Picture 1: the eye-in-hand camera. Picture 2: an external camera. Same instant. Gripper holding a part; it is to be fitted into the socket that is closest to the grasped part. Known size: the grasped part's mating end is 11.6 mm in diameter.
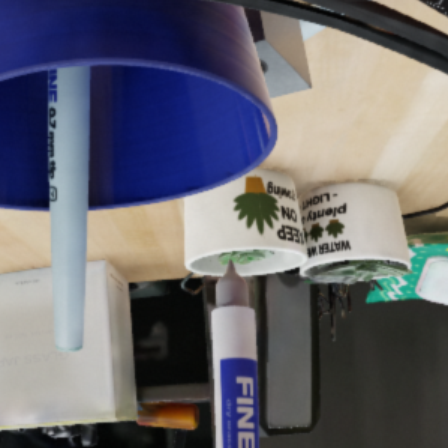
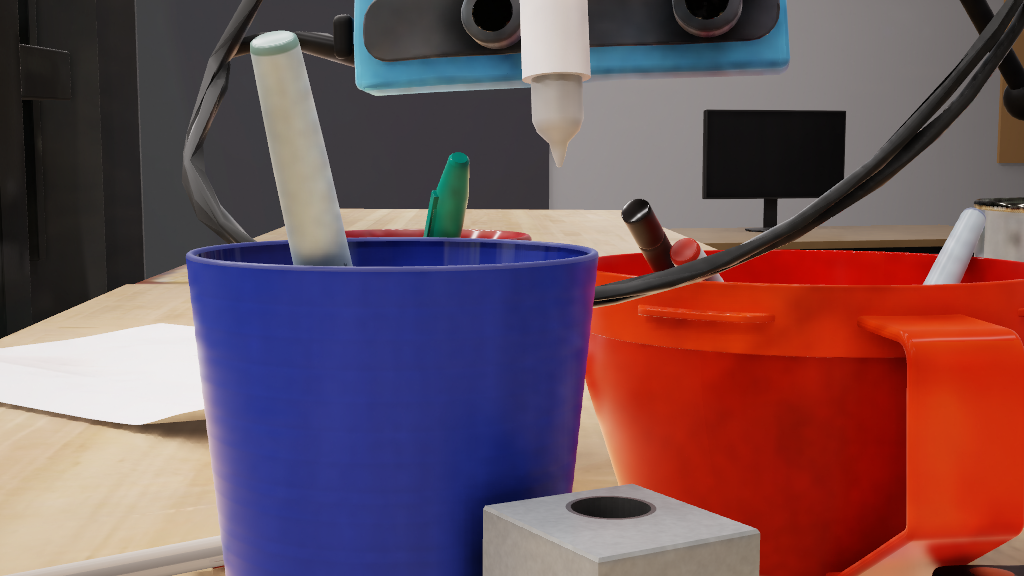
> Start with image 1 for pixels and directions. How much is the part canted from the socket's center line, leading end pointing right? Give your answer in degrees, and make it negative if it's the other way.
1.7

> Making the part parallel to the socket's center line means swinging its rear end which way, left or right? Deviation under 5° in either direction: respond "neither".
neither

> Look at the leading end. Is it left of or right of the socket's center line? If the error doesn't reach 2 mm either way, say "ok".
Left

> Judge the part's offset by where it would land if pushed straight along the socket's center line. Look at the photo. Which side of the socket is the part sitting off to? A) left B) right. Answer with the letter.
A

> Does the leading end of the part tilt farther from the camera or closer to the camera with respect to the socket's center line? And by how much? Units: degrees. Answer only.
Farther, 7.8°

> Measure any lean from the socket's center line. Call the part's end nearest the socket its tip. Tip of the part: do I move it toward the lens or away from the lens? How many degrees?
Toward the lens, 7.8°
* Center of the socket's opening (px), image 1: [240, 69]
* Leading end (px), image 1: [230, 259]
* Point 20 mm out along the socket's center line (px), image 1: [249, 128]
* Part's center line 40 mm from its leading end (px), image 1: [236, 405]
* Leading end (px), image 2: [559, 166]
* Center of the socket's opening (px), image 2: [610, 507]
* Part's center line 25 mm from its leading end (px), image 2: [553, 20]
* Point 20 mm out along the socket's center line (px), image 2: [612, 393]
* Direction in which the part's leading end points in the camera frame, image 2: [0.04, 1.00, -0.03]
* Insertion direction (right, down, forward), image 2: [-0.01, 0.99, 0.10]
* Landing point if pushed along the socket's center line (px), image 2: [556, 507]
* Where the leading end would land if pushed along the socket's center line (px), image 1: [208, 71]
